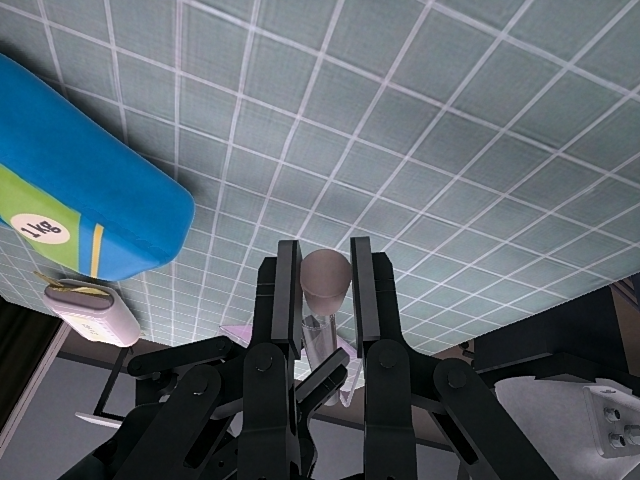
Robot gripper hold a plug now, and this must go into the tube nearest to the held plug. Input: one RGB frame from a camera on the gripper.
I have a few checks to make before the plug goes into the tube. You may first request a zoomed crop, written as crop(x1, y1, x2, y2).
crop(260, 230, 390, 360)
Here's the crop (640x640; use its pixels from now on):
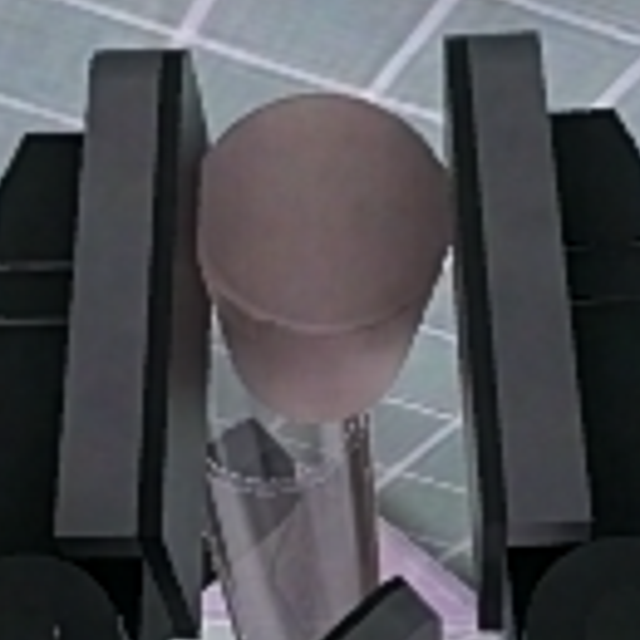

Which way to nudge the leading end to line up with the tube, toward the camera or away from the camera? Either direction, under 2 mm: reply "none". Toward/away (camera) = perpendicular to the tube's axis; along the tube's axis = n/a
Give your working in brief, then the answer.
Leading end at (317, 338), tube at (269, 393)
Gap along the axis ≈ 20.3 mm
Pushed straight in, it lands at (327, 426)
Its miss has a component of 40.9 px toward the camera
Scale that way ≈ 9.95 px/mm
Offset = 40.9 / 9.95 = 4.1 mm
Final answer: Away

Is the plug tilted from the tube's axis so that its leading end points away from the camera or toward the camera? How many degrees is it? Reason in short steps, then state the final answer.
Leading end at (317, 338)
20 mm back along its center line: (320, 247)
If it were straight, that would be at (305, 232)
The difference has a component of 16.1 px toward the camera
At about 11.66 px/mm, that's 16.1 / 11.66 = 1.4 mm
Its tail end leans asin(1.4 / 20) = 4° that way, so its leading end points away from the camera
Final answer: 4° away

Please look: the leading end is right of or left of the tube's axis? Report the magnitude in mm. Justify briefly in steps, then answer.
Leading end at (317, 338), tube at (269, 393)
Gap along the axis ≈ 20.3 mm
Pushed straight in, it lands at (327, 426)
Its miss has a component of 53.5 px right
Scale that way ≈ 10.57 px/mm
Offset = 53.5 / 10.57 = 5.1 mm
Final answer: 5.1 mm right

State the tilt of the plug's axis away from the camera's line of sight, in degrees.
20

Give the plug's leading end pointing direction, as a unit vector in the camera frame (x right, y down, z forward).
[0.00, 0.48, 0.88]
